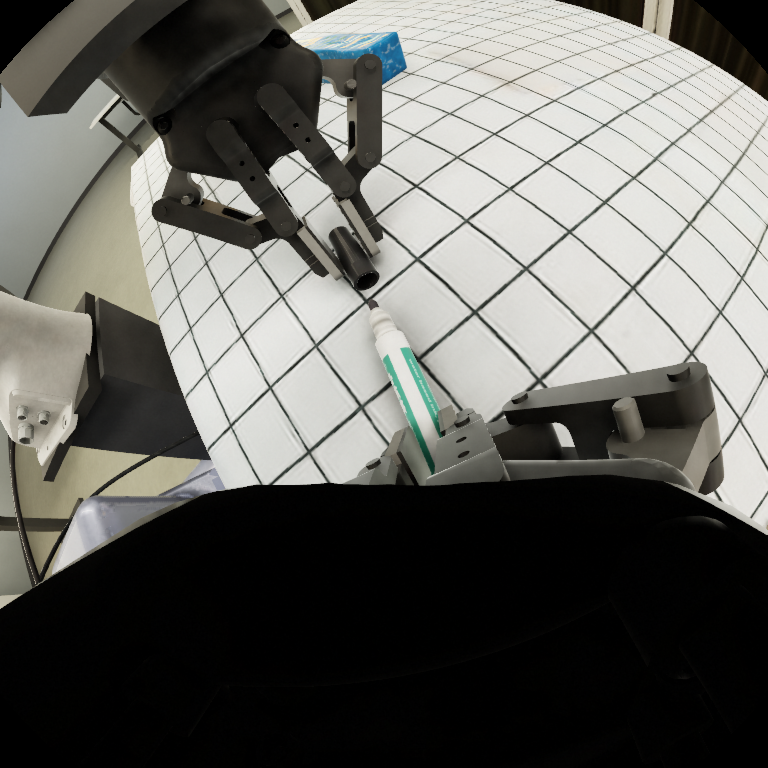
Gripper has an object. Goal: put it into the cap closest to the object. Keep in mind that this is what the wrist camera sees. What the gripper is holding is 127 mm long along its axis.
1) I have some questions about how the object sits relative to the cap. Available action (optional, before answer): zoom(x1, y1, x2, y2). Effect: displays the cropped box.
zoom(290, 250, 400, 360)
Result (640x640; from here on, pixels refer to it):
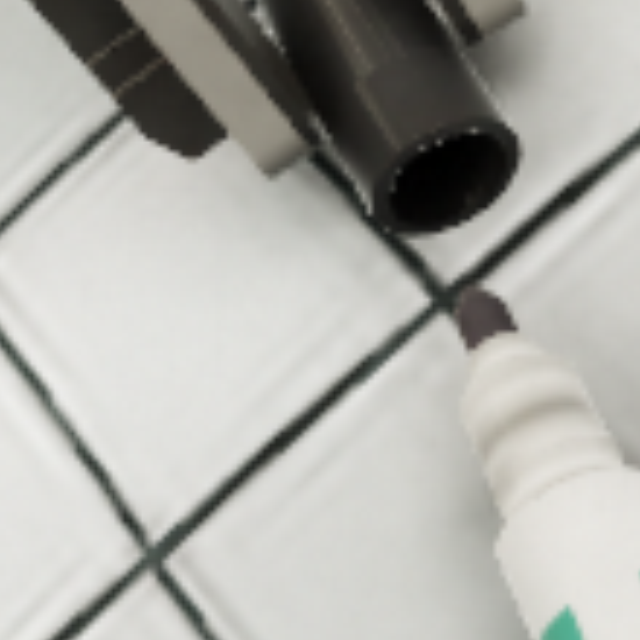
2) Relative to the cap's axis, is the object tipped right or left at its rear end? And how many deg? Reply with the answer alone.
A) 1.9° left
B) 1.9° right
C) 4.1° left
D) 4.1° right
C
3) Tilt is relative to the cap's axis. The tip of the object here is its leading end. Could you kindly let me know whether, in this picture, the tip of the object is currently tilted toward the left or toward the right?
The tip is tilted toward the right.
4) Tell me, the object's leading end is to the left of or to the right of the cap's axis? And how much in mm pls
left, 3.5 mm
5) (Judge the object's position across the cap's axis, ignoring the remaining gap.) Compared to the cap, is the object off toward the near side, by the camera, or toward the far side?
Toward the near side, 2.6 mm.
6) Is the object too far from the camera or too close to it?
Too close to the camera, by 2.6 mm.
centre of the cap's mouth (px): [448, 180]
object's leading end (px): [468, 287]
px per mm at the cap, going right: 10.6
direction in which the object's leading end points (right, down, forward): [-0.37, -0.86, 0.35]
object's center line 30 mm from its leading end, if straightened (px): [619, 547]
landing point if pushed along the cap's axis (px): [408, 185]
